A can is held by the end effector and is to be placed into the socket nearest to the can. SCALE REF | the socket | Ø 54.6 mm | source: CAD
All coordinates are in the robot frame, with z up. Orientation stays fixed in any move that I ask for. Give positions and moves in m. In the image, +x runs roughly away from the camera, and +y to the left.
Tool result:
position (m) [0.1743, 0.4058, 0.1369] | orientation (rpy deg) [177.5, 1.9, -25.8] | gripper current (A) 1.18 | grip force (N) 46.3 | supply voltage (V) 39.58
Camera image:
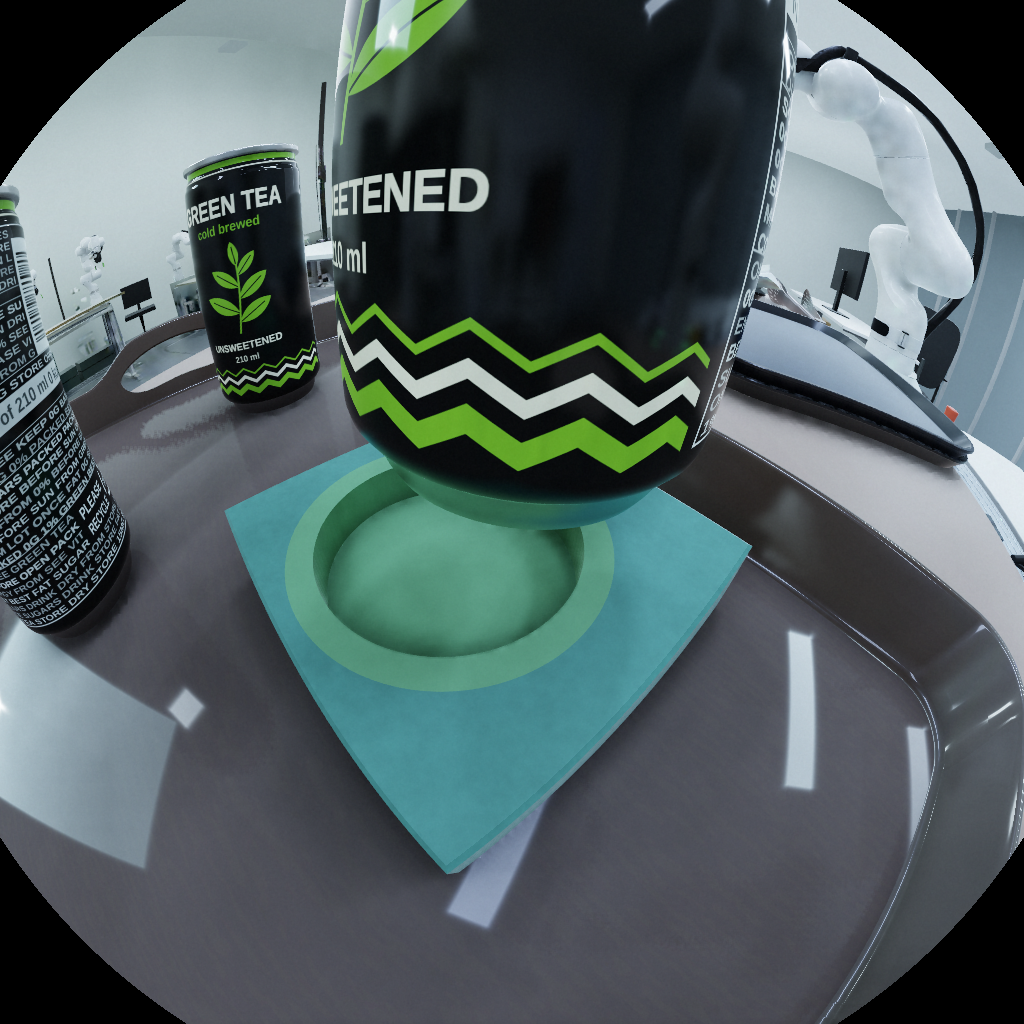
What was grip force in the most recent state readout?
46.3 N
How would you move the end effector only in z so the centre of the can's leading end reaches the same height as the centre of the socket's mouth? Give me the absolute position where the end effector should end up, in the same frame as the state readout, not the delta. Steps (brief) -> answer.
Now at [0.1743, 0.4058, 0.1369]
Move by [0.0000, 0.0000, -0.0240]
x: 0.1743 + 0.0000 = 0.1743
y: 0.4058 + 0.0000 = 0.4058
z: 0.1369 - 0.0240 = 0.1129
So: [0.1743, 0.4058, 0.1129]
